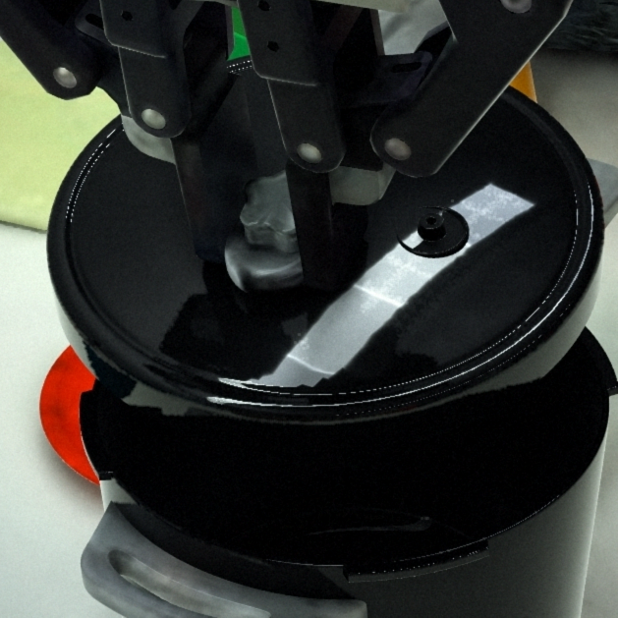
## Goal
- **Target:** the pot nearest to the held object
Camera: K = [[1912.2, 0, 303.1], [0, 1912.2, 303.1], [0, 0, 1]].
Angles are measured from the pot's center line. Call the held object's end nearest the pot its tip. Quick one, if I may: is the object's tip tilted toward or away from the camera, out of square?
Away
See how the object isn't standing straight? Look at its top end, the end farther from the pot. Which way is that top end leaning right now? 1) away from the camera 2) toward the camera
2
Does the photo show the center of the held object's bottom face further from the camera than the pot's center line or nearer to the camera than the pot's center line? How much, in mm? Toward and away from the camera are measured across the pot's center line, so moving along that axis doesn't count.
25.3 mm further
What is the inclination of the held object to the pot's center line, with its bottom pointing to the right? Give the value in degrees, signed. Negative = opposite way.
1.6
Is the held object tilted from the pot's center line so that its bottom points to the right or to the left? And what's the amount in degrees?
1.6 degrees right
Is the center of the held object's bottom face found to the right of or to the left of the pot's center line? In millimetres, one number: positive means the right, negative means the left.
-4.5
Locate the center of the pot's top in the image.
(349, 390)
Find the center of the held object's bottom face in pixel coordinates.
(325, 249)
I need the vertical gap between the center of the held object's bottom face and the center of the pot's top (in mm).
20.4
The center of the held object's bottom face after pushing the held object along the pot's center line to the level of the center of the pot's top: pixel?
(327, 324)
